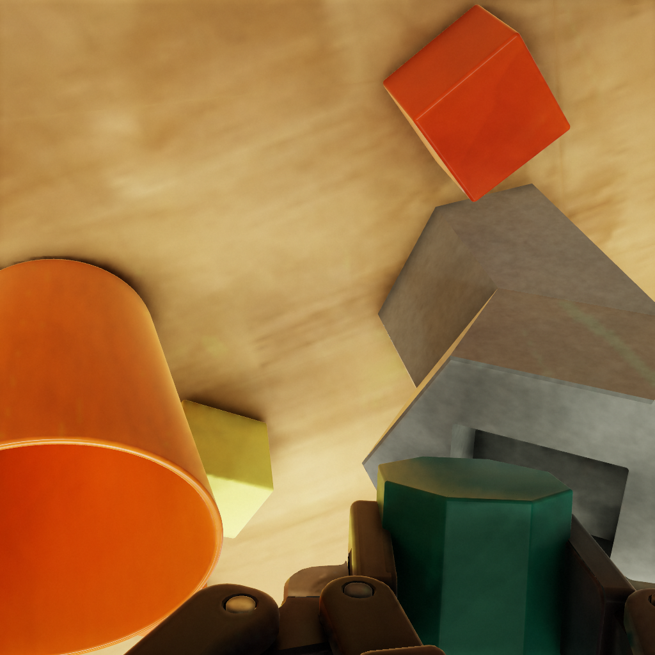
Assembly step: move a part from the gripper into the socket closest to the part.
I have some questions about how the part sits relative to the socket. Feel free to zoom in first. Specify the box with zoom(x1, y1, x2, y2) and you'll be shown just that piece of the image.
zoom(295, 295, 655, 655)
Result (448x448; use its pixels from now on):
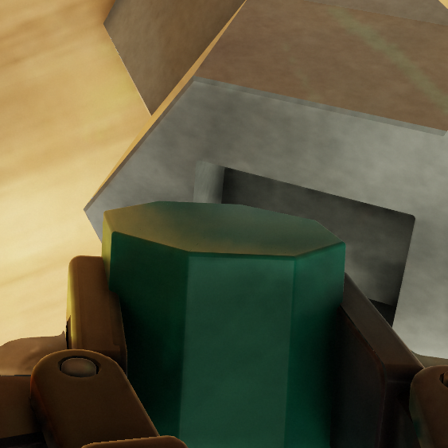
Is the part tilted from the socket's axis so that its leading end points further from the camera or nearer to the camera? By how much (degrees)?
18° further
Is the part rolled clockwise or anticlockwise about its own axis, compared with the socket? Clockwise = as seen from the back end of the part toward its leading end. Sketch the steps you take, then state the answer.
Across its leading end, its midline runs from (266, 420) to (278, 211)
Matched to the socket, that would run from (247, 409) to (298, 218)
So it's rolled about 13° anticlockwise
Final answer: Anticlockwise
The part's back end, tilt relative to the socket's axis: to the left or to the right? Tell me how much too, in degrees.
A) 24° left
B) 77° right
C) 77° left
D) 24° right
A
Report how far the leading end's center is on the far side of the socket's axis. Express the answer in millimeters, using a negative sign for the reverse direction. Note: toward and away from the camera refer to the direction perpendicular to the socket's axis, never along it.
0.2
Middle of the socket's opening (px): (289, 271)
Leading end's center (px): (272, 316)
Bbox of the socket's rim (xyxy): [184, 159, 416, 382]
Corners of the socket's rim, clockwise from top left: (196, 159), (416, 215), (380, 382), (184, 318)
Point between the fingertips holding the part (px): (203, 312)
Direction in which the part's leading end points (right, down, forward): [0.71, 0.01, 0.70]
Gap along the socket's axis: 12.7 mm
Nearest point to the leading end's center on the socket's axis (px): (272, 315)
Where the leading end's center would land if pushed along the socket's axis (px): (289, 272)
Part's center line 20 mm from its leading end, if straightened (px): (241, 396)
